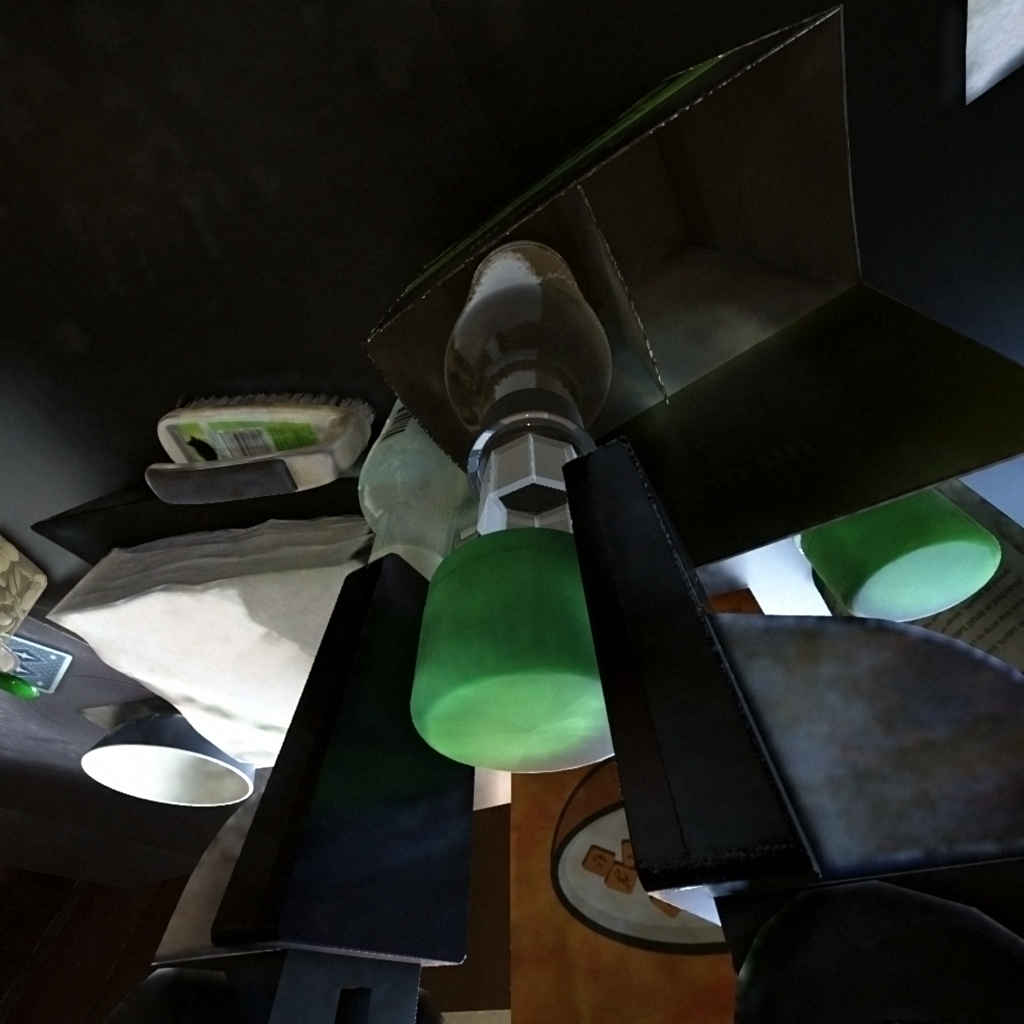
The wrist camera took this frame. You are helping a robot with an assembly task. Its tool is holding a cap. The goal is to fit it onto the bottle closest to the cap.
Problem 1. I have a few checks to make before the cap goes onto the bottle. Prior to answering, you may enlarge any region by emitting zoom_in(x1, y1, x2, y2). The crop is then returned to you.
zoom_in(260, 430, 670, 840)
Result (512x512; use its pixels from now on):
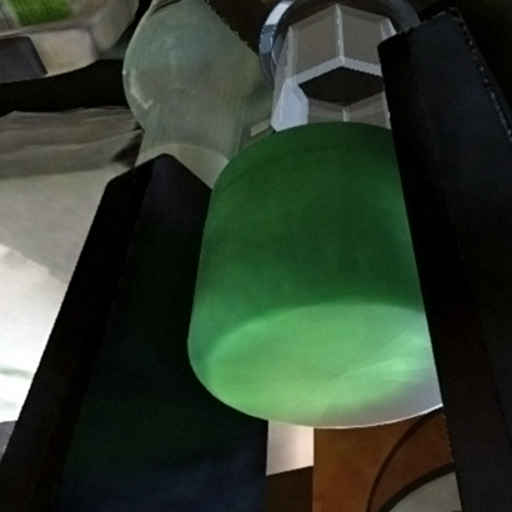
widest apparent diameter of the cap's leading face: 245 px
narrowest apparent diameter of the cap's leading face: 159 px
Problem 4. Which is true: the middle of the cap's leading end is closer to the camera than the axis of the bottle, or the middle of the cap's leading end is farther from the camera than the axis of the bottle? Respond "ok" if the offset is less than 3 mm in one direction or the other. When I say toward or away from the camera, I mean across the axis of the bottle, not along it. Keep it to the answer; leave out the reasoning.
closer
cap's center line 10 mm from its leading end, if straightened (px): (335, 296)
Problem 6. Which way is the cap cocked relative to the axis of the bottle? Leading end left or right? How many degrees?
1° left
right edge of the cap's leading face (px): (455, 203)
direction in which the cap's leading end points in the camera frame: [-0.01, -0.63, 0.77]
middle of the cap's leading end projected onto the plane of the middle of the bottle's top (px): (328, 98)
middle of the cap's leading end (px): (332, 210)
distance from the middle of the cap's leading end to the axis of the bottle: 4.3 mm
